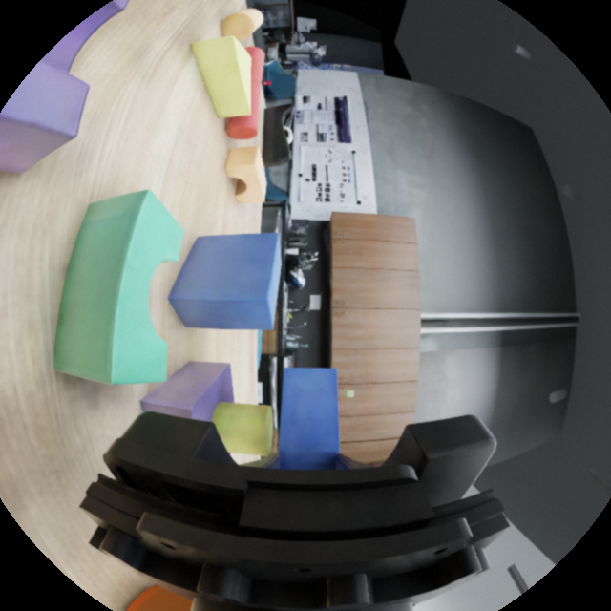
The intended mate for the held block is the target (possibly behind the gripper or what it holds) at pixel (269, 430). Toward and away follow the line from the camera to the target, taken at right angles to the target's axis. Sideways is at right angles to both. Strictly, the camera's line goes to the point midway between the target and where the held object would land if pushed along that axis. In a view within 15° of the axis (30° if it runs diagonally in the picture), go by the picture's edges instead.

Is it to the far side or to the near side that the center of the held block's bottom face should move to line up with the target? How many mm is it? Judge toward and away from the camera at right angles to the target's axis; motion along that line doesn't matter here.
Unclear from this view: somewhere between 26.0 mm to the near side and 4.0 mm to the near side. A closer look or another angle would help.
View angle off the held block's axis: 85 deg
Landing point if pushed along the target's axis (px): [271, 430]
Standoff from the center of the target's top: 10.1 mm
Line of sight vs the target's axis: 82 deg
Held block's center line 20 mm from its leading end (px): [311, 432]

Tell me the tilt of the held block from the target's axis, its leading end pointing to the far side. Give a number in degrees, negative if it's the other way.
0
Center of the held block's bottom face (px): [284, 431]

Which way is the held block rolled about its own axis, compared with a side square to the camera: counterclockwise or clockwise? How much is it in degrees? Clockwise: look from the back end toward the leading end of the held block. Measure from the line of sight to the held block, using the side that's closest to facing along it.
10 deg clockwise
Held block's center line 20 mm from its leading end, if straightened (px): [311, 431]
